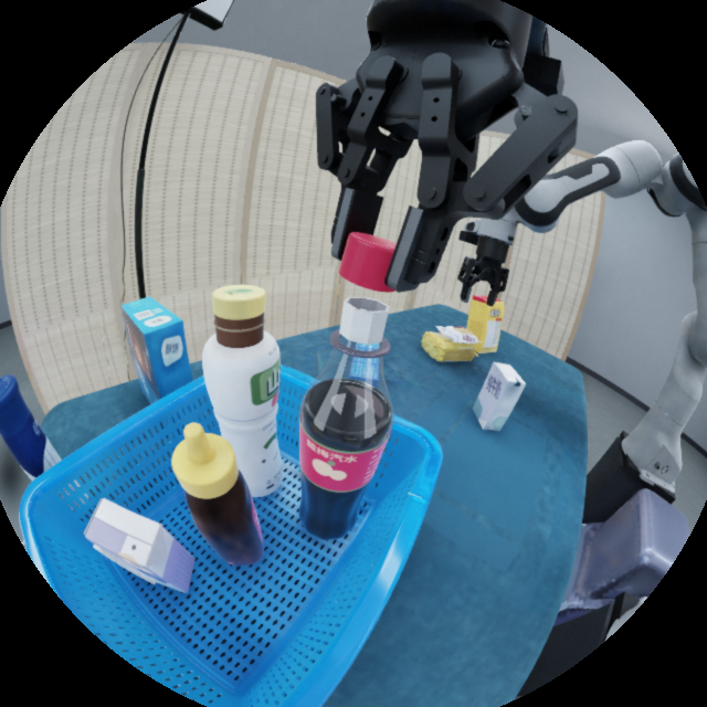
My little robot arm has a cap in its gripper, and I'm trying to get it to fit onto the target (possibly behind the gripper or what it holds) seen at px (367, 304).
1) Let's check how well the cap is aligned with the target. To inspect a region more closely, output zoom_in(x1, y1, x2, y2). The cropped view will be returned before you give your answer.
zoom_in(300, 200, 430, 330)
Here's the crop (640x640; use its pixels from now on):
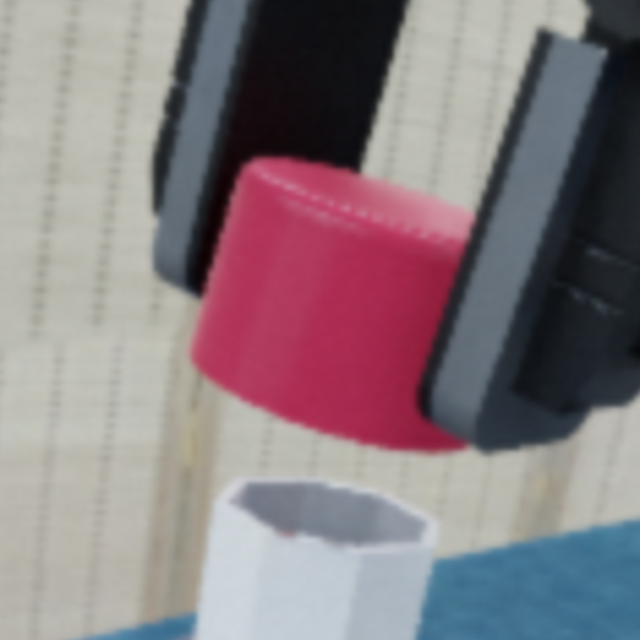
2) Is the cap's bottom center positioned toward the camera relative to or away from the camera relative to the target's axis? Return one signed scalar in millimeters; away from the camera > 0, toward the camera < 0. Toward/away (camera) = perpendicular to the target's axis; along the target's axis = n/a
-3.0
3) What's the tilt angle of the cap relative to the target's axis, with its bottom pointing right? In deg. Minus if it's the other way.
-8
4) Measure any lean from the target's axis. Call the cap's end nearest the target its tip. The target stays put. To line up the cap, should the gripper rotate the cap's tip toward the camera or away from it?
Rotate the tip 5° toward the camera.
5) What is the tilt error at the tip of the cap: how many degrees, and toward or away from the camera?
5° away from the camera
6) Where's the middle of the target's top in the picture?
[330, 511]
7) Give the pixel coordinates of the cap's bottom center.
[334, 387]
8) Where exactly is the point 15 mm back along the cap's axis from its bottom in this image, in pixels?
[379, 250]
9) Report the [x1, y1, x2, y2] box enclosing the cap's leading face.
[189, 332, 475, 453]
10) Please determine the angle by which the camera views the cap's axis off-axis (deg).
74
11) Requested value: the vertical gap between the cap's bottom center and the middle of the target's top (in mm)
14.0
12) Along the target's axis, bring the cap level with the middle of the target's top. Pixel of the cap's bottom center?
[311, 516]
